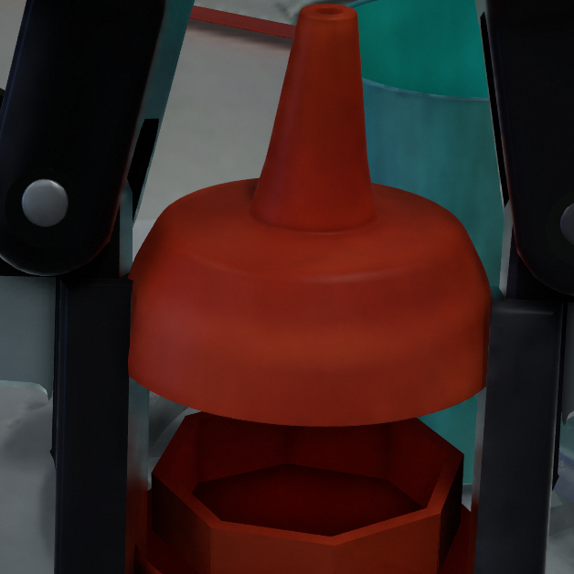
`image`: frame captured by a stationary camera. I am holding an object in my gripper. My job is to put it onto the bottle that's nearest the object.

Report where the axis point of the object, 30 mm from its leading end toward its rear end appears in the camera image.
(313, 37)
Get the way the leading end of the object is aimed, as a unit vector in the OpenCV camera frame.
[-0.02, 0.92, 0.38]
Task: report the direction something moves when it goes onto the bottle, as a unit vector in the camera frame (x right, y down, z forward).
[-0.01, 0.89, 0.46]
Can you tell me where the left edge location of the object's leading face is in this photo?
(113, 349)
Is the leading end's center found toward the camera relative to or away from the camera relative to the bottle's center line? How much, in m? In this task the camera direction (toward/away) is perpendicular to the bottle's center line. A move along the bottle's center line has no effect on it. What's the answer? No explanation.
Toward, 0.0001 m
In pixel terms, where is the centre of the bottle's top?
(310, 463)
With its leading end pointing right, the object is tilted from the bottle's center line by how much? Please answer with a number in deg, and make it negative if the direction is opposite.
0
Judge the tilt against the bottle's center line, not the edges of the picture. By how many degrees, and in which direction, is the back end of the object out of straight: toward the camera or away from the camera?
5°, away from the camera
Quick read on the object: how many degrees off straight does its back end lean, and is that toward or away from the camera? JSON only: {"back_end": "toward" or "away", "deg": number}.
{"back_end": "away", "deg": 5}
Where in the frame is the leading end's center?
(306, 353)
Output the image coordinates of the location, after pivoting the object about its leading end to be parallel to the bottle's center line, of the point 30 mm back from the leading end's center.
(312, 46)
